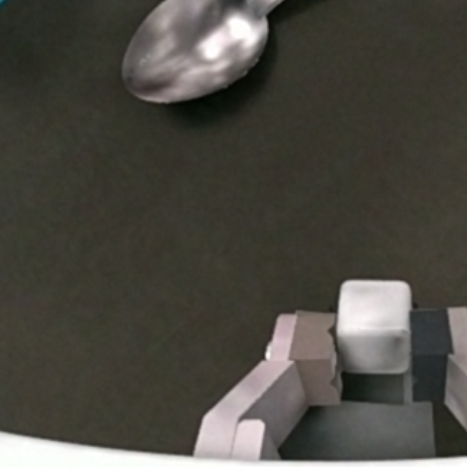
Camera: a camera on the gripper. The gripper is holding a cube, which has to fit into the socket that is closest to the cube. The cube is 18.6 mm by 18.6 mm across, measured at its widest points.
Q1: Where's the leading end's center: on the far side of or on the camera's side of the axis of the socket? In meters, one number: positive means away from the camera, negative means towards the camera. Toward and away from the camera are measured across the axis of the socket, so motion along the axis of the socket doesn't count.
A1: 0.002
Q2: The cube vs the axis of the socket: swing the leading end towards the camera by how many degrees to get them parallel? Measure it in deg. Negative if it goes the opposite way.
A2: -1
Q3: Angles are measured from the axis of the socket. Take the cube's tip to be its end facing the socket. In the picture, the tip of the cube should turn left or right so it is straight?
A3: left
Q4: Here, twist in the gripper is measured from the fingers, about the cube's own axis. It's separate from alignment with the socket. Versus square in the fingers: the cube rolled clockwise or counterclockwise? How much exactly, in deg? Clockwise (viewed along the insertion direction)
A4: 0°
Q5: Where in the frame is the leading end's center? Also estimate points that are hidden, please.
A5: (374, 348)
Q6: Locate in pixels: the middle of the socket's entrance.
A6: (371, 367)
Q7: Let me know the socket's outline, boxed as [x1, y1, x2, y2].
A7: [327, 331, 412, 406]
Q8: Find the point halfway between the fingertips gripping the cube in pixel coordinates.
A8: (374, 328)
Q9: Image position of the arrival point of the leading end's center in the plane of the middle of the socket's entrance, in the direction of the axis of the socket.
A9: (371, 363)
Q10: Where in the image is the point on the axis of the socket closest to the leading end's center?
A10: (374, 353)
